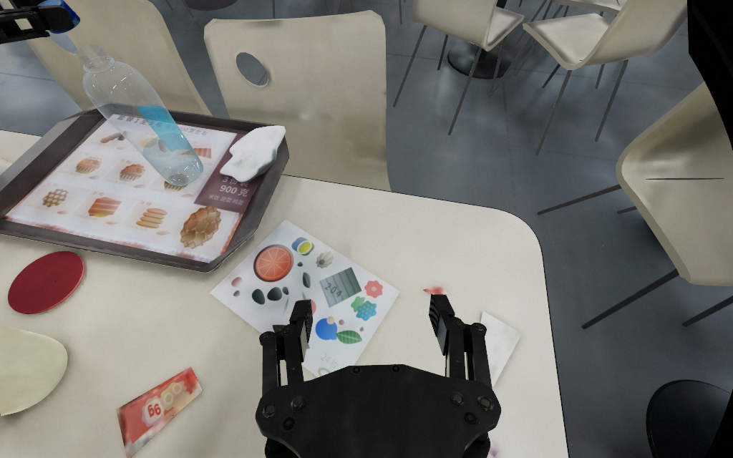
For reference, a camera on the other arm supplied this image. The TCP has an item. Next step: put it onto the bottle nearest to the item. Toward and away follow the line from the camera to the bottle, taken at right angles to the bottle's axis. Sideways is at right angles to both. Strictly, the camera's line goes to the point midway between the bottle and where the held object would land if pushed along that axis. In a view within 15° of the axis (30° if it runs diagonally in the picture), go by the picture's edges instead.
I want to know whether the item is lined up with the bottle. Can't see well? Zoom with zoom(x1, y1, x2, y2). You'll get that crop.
zoom(30, 0, 130, 100)
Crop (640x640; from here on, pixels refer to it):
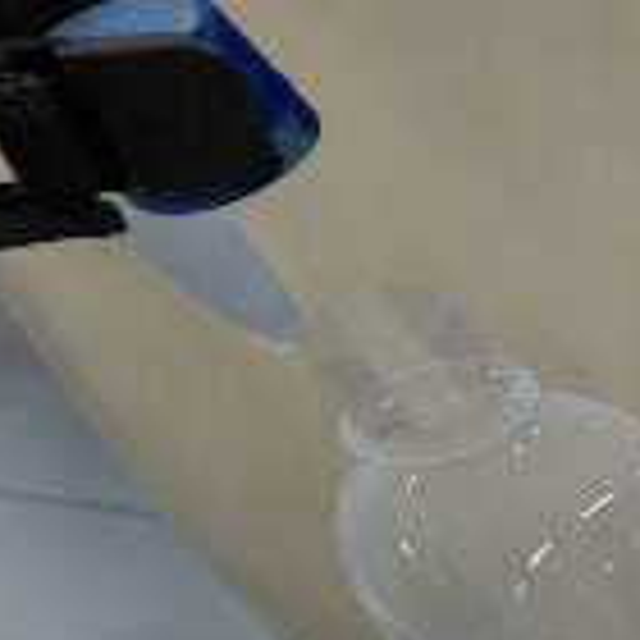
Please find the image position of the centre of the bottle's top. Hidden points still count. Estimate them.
(369, 319)
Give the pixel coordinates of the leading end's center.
(225, 159)
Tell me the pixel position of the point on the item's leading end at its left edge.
(130, 205)
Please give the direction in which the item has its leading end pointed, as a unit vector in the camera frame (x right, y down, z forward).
[0.08, 0.43, 0.90]
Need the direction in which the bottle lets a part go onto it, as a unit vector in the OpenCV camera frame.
[-0.01, 0.51, 0.86]
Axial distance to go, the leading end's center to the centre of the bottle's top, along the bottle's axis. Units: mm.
23.1 mm
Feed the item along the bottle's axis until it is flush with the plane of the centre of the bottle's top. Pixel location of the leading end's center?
(345, 308)
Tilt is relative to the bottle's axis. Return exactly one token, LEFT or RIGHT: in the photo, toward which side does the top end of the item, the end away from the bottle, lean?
LEFT
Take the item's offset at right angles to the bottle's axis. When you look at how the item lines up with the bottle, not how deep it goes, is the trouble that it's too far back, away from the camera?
Yes
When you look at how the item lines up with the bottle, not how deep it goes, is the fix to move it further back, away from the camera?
No
